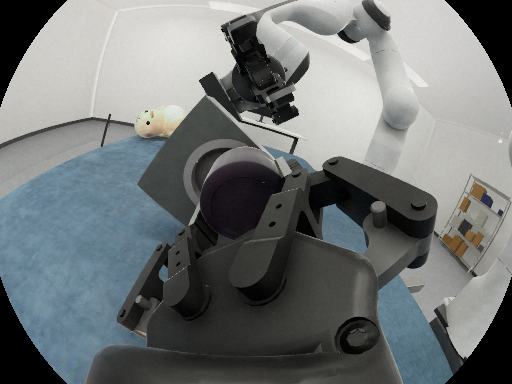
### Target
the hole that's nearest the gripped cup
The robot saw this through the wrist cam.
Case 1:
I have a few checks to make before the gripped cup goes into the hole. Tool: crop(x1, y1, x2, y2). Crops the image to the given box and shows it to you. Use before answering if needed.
crop(110, 60, 330, 280)
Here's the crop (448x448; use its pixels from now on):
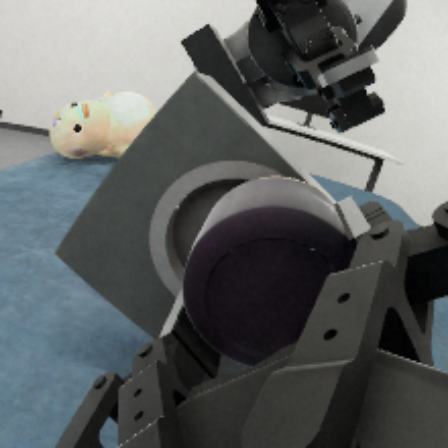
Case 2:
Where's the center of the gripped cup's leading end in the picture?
[276, 247]
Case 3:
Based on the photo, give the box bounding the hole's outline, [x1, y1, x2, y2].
[165, 178, 306, 308]
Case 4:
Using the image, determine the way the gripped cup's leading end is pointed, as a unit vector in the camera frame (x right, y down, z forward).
[-0.03, -0.43, 0.90]
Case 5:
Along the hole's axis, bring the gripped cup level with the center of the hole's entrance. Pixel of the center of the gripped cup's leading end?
[277, 239]
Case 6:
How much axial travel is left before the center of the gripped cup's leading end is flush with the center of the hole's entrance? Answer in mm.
9.4 mm
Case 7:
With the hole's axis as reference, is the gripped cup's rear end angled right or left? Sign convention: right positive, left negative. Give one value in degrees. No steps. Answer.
0
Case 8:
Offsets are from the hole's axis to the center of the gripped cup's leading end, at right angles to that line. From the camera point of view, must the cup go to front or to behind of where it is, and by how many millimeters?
To behind, 7.6 mm
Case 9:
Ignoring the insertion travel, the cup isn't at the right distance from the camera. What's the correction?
Move it farther from the camera.
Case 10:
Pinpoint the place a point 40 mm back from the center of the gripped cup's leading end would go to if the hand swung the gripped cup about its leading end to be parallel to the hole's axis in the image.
[274, 297]
